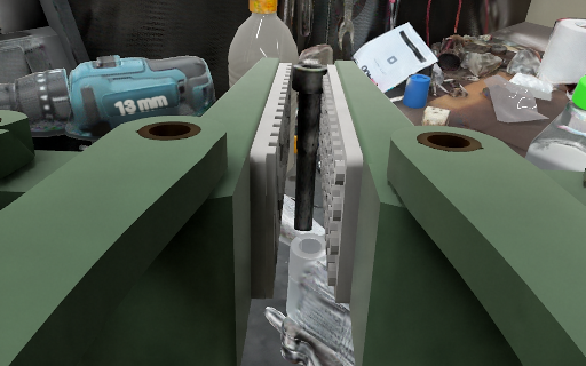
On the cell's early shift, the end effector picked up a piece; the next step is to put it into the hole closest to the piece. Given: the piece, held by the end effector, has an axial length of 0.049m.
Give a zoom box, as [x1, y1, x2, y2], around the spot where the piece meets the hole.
[230, 120, 390, 280]
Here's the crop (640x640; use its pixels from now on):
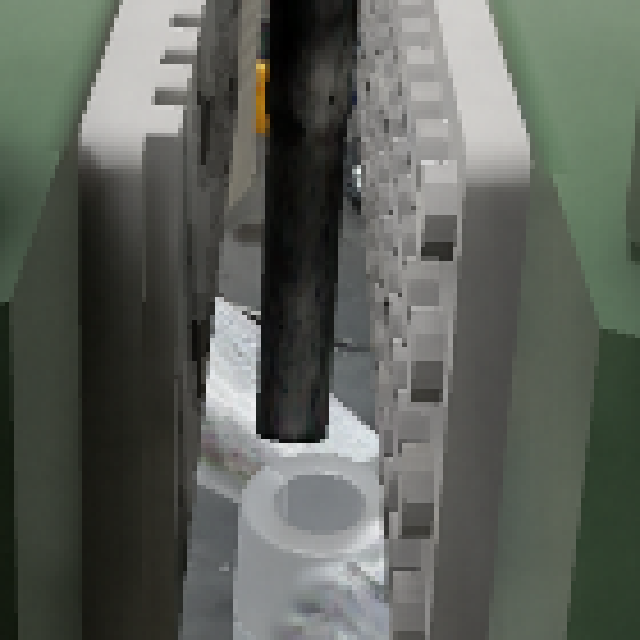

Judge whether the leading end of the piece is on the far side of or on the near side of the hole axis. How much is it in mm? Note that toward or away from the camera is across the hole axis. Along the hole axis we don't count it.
Far side, 3 mm

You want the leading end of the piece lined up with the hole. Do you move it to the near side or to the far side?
Near side

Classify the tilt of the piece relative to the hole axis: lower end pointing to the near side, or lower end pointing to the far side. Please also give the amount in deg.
Near side, 4°

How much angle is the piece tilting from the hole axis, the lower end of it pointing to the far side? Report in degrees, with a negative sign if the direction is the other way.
-4

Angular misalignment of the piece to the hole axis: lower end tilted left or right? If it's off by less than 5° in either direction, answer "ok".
ok

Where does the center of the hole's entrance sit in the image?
(320, 501)

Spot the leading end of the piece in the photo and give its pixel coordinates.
(291, 437)

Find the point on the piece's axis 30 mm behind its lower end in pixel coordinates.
(310, 70)

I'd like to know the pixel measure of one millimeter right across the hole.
13.5

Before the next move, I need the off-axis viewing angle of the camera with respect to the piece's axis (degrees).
54°

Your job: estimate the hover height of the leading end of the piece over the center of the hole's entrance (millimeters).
4 mm

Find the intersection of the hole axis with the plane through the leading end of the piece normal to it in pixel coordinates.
(323, 464)

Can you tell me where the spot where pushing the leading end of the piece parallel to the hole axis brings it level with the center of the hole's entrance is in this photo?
(288, 474)

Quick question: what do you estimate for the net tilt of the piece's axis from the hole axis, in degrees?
4°
